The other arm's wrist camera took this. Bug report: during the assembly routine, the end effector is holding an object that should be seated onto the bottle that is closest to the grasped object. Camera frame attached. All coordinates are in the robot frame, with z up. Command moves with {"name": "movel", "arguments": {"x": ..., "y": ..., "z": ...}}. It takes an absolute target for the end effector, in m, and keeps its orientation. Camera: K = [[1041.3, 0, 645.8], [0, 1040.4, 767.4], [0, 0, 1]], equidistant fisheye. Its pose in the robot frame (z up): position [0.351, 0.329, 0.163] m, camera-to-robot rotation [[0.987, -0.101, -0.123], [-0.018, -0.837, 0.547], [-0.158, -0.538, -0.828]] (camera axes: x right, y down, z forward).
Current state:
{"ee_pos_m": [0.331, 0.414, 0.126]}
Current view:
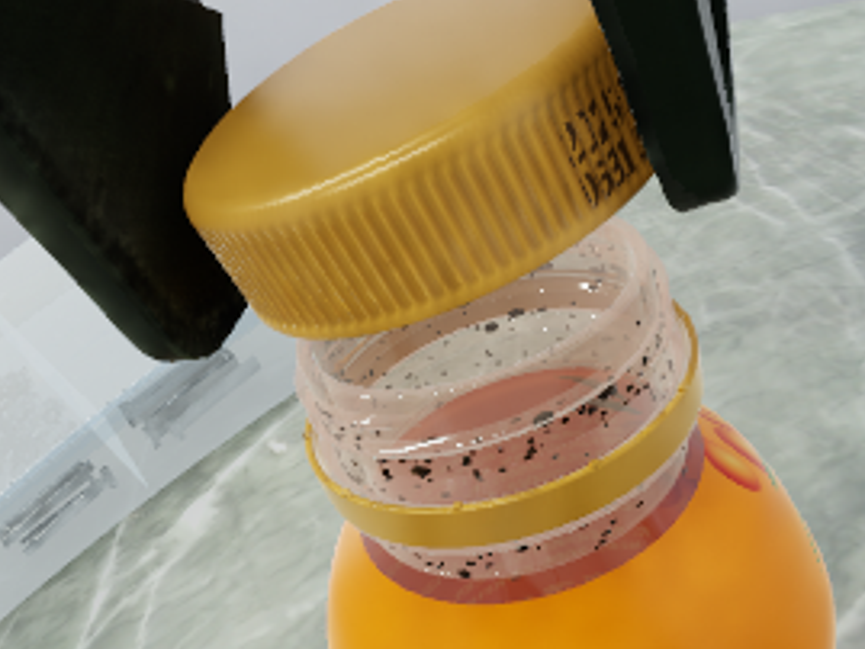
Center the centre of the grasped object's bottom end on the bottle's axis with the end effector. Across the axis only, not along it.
{"name": "movel", "arguments": {"x": 0.329, "y": 0.415, "z": 0.126}}

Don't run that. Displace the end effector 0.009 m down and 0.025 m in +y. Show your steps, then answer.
Now at [0.331, 0.414, 0.126]
Move by [0.000, 0.025, -0.009]
x: 0.331 + 0.000 = 0.331
y: 0.414 + 0.025 = 0.439
z: 0.126 - 0.009 = 0.117
Answer: {"name": "movel", "arguments": {"x": 0.331, "y": 0.439, "z": 0.117}}
